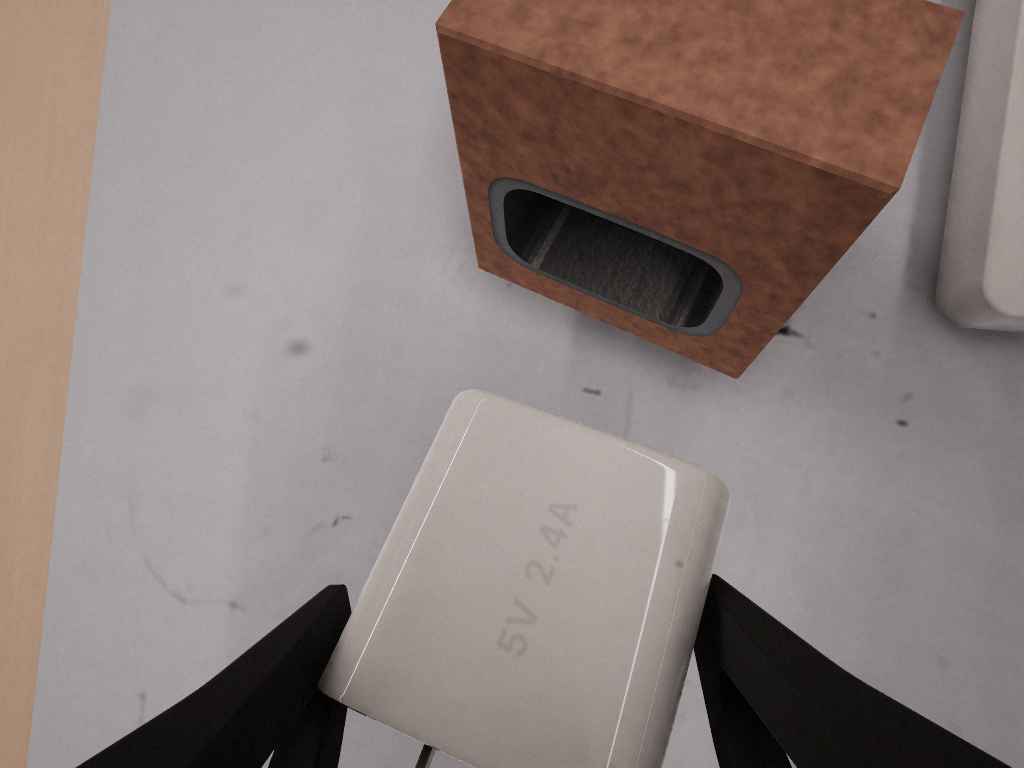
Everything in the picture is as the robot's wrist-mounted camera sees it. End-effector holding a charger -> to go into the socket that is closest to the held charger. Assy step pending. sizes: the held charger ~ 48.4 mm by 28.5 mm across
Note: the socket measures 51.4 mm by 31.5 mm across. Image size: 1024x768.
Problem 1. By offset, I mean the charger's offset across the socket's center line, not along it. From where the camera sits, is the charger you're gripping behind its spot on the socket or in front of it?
In front
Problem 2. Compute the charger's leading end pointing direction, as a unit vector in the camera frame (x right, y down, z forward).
[0.37, -0.84, 0.40]
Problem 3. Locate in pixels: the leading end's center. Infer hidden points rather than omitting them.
(586, 452)
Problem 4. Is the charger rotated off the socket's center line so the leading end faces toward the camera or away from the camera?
Away
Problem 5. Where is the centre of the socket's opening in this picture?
(605, 262)
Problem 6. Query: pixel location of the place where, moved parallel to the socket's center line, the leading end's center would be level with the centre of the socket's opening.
(684, 248)
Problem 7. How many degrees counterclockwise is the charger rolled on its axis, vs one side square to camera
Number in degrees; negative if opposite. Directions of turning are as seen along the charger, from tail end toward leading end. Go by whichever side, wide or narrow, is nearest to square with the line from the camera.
+2
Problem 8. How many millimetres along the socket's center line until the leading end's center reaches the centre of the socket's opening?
46.0 mm
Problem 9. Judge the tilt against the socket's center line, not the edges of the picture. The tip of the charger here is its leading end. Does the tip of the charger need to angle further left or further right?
Further right
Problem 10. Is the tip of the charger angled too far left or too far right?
Too far left
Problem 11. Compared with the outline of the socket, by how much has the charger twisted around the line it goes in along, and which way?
Anticlockwise, 2°.
